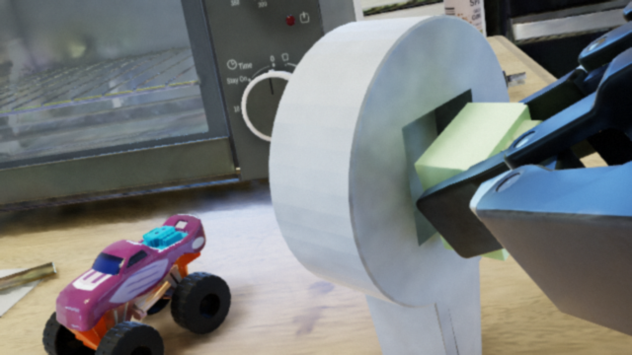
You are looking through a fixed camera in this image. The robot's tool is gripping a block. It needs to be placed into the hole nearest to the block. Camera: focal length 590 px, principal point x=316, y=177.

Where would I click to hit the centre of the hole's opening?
x=445, y=165
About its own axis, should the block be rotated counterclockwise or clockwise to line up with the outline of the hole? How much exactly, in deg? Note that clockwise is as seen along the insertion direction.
14° clockwise
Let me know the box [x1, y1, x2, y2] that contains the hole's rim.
[401, 88, 481, 247]
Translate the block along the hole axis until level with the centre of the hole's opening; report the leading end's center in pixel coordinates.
x=447, y=174
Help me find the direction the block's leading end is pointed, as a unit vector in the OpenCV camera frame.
[-0.71, -0.09, 0.70]
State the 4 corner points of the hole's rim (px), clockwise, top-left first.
x=401, y=127, x=471, y=88, x=481, y=195, x=418, y=247
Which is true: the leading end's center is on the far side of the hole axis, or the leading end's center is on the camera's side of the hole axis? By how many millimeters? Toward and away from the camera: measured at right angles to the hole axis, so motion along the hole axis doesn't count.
1.8 mm to the far side
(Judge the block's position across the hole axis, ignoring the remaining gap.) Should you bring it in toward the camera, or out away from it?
In toward the camera
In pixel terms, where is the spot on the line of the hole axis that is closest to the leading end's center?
x=454, y=166
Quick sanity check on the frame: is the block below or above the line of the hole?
Below
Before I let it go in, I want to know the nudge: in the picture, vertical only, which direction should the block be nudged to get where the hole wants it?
Up
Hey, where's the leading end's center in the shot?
x=456, y=175
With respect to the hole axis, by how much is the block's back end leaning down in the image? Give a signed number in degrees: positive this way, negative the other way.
-2
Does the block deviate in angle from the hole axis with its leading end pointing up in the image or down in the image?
Down
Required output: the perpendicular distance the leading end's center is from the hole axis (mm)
3.1
